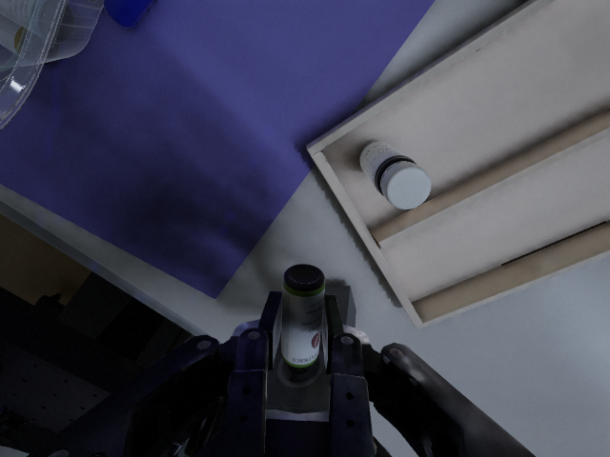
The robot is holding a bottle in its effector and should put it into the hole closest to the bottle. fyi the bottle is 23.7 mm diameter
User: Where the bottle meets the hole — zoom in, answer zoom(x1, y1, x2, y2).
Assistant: zoom(150, 230, 360, 440)
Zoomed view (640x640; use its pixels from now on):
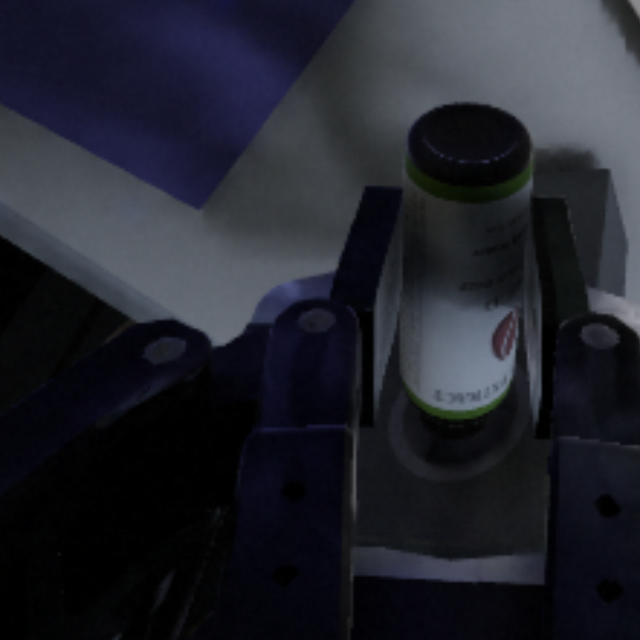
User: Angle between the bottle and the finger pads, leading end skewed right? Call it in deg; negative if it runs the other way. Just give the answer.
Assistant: -1
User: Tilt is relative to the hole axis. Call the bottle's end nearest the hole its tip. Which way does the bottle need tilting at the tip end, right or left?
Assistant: Right
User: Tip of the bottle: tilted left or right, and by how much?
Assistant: Left by 17°
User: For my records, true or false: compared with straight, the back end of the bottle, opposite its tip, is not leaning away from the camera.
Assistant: True
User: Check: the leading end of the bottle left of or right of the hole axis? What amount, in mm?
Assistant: 1 mm left
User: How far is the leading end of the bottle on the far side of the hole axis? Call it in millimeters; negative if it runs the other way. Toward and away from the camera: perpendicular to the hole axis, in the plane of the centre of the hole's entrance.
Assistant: -2
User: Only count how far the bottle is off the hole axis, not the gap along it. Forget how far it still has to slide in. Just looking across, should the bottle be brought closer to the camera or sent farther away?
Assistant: farther away
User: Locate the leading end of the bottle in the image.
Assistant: (454, 405)
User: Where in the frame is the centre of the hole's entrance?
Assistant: (459, 409)
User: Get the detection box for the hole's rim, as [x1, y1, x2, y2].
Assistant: [402, 359, 517, 466]
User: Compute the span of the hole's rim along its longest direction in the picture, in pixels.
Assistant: 123
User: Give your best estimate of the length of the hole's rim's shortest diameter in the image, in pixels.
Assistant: 98
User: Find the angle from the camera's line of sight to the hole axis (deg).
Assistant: 41
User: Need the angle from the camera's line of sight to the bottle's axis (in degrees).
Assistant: 39
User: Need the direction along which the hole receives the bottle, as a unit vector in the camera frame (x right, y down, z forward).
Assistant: [0.26, 0.88, 0.41]
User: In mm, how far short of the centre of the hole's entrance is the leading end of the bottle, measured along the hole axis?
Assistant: 4 mm
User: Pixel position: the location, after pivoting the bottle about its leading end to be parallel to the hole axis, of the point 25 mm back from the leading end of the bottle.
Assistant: (421, 322)
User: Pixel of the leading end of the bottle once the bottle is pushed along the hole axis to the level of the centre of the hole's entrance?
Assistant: (459, 417)
